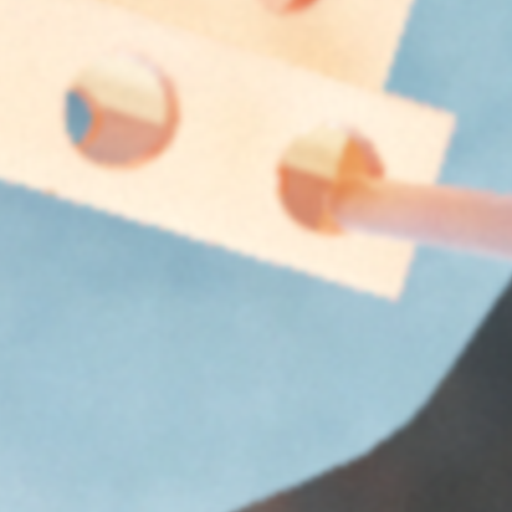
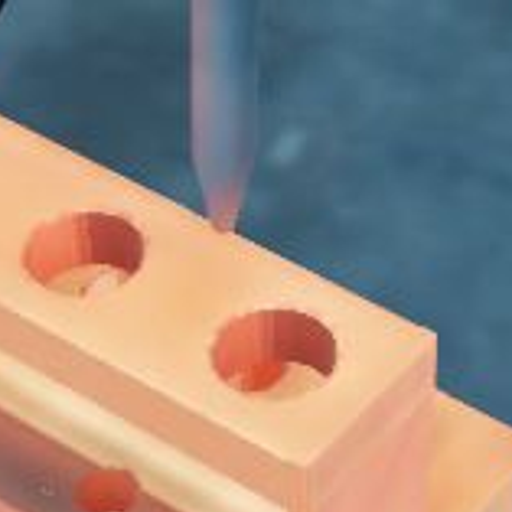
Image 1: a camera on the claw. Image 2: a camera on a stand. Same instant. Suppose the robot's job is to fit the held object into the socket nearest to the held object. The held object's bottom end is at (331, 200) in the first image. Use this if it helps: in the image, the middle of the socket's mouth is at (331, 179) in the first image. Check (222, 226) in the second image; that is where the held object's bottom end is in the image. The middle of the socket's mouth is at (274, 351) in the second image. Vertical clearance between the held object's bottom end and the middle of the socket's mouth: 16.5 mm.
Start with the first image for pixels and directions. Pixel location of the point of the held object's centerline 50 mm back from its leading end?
(506, 226)

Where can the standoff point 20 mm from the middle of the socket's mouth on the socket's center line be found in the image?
(377, 186)

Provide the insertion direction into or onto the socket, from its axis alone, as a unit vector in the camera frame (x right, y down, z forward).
[-0.37, 0.05, 0.93]

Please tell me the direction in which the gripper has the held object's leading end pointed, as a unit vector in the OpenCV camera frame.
[-0.43, 0.04, 0.90]

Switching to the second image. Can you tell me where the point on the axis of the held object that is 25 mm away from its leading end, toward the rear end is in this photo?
(226, 2)

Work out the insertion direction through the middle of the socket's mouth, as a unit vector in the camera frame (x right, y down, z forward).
[0.06, 0.56, 0.83]

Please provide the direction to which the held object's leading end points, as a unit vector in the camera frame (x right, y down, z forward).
[0.01, 0.54, 0.84]

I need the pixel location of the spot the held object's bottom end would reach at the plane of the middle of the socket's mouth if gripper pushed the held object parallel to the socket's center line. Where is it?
(230, 353)

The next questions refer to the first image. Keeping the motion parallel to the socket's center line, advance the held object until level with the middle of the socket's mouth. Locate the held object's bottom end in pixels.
(295, 193)

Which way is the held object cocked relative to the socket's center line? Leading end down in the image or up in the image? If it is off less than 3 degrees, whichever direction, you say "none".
none

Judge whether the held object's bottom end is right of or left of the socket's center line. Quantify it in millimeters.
Left, 4.2 mm

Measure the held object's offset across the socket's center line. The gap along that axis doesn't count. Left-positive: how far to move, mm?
-4.2 mm

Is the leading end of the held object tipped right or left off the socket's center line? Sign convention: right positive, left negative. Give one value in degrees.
-4

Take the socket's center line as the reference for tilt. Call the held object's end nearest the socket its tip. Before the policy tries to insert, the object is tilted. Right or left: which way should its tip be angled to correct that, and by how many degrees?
Right, 4 degrees

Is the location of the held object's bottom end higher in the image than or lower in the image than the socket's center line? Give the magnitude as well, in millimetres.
Lower, 1.5 mm

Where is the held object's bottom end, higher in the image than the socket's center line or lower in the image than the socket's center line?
Lower

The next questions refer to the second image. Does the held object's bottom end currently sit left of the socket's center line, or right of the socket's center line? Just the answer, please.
Left

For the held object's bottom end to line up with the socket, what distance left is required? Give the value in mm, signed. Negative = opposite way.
-4.4
